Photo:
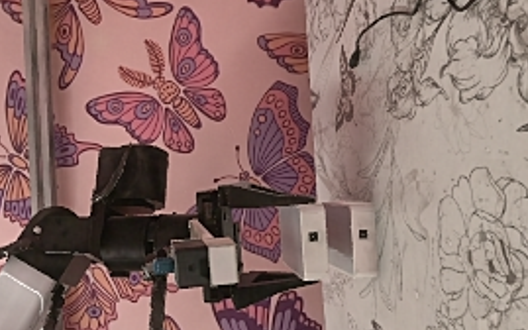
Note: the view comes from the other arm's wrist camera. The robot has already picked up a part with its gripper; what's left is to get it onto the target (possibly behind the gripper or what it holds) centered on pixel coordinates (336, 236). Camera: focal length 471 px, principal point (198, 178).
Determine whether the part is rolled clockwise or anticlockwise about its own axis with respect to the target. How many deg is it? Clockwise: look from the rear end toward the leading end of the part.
2° clockwise

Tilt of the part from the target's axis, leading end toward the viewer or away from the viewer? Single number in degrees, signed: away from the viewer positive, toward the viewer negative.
+1

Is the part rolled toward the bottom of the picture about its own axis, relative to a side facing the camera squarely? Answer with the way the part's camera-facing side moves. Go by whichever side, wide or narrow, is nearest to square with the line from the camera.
Yes
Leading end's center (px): (312, 235)
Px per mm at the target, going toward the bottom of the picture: 1.0
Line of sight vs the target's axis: 74°
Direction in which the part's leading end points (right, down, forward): [1.00, -0.07, 0.02]
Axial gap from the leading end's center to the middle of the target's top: 25.5 mm
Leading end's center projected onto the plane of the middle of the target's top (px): (339, 234)
